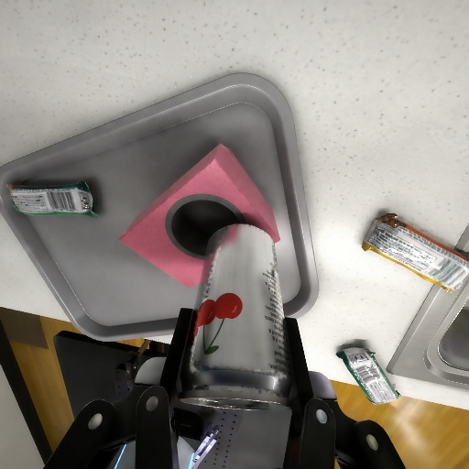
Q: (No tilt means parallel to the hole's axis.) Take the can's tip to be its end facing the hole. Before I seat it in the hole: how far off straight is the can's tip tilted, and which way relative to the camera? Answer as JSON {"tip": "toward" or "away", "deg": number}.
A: {"tip": "toward", "deg": 6.9}

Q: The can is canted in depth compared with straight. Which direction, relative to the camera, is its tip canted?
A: Toward the camera

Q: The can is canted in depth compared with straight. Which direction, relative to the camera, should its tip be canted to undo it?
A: Away from the camera

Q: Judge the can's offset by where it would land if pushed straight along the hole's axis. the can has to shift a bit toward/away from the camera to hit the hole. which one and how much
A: toward, 4.3 mm

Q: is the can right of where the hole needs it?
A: yes

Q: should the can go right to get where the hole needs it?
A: no

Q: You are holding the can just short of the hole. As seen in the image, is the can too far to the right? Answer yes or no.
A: Yes
